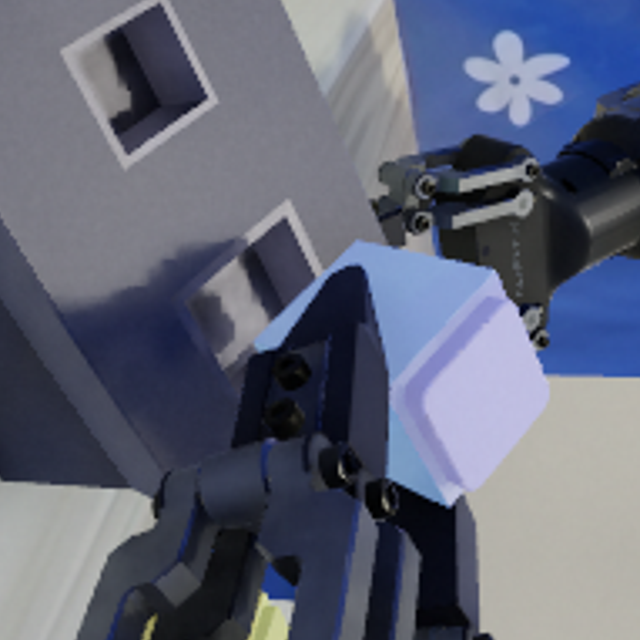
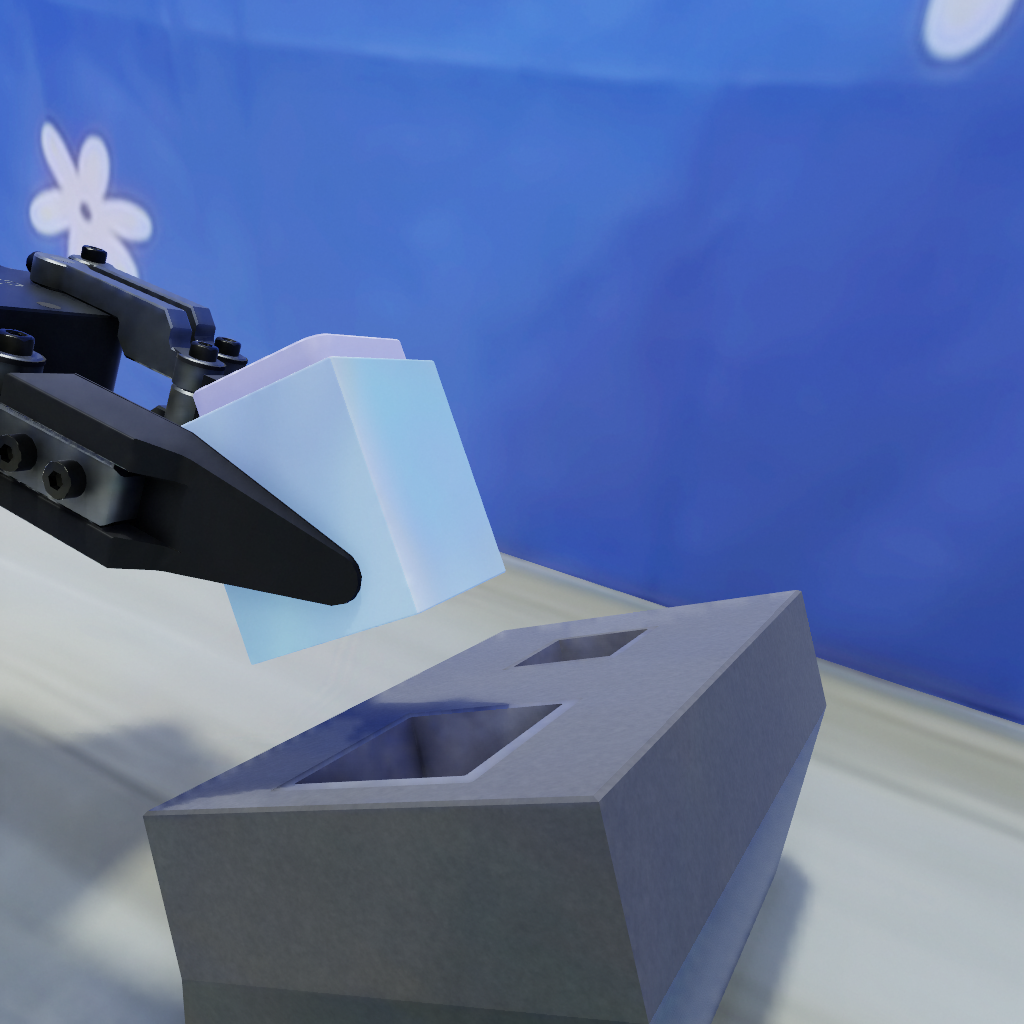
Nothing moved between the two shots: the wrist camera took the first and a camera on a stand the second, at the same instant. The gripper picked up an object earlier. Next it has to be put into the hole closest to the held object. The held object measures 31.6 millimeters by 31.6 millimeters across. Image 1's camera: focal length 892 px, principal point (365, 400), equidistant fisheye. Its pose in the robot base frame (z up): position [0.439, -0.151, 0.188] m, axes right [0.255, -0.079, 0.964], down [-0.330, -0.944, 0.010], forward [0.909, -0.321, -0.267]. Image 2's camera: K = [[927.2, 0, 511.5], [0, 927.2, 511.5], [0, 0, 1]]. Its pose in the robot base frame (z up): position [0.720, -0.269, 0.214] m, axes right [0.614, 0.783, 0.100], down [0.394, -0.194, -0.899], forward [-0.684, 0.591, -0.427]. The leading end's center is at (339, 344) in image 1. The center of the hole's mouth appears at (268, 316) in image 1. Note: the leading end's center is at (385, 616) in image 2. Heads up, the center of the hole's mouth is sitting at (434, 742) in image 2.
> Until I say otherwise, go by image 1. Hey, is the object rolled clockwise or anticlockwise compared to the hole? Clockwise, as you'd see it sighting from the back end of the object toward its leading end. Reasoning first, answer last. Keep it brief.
Across its leading end, its midline runs from (288, 396) to (387, 295)
Matched to the hole, that would run from (285, 391) to (389, 301)
So it's rolled about 5° anticlockwise
Answer: anticlockwise
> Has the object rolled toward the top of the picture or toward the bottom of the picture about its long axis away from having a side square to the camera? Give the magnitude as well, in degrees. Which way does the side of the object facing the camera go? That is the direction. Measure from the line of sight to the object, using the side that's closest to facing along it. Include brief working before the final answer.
Across its leading end, its midline runs from (288, 396) to (387, 295)
Square to the camera, that would run from (314, 416) to (364, 273)
So it's rolled about 32° toward the top of the picture
Answer: 32° up
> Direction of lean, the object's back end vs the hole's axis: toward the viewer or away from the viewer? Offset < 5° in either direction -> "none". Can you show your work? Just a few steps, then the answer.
If it were straight, the object would be seen about 44° from end-on
It's seen about 41° from end-on
Its back end leans 44 - 41 = 3° toward the viewer, so its leading end points away from the viewer
Answer: none
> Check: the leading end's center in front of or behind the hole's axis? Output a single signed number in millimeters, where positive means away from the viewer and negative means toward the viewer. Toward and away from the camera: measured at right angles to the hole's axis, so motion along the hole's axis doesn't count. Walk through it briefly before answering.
Image 1: leading end at (339, 344), hole at (268, 316)
Image 2: leading end at (385, 616), hole at (434, 742)
Let g be the gap along the axis, d the offset away from image 1's camera, and s the offset downward in image 1
s ≈ 3.4 mm
In image 1 it looks 15.8 mm out along the axis: 0.64 g + 0.77 d - 0.01 s = 15.8
In image 2 it looks 21.3 mm out along the axis: 0.97 g - 0.24 d - 0.03 s = 21.3
Solving: g = 22.5 mm, d = 1.8 mm
Answer: 1.8
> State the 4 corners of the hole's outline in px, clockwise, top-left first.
(183, 302), (285, 214), (340, 328), (251, 417)
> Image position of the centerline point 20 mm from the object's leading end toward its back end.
(404, 367)
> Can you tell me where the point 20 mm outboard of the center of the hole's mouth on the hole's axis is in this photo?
(327, 326)
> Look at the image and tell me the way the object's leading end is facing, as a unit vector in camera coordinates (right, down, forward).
[-0.65, -0.26, 0.72]
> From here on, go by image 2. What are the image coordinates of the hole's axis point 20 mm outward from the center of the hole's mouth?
(407, 625)
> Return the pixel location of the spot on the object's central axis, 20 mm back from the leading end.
(345, 499)
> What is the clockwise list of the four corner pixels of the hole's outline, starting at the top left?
(293, 784), (410, 717), (563, 703), (465, 775)
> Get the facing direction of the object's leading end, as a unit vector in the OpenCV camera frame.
[0.32, 0.95, 0.00]
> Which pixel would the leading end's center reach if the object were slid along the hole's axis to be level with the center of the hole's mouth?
(416, 750)
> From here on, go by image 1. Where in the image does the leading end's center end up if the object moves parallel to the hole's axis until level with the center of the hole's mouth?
(271, 332)
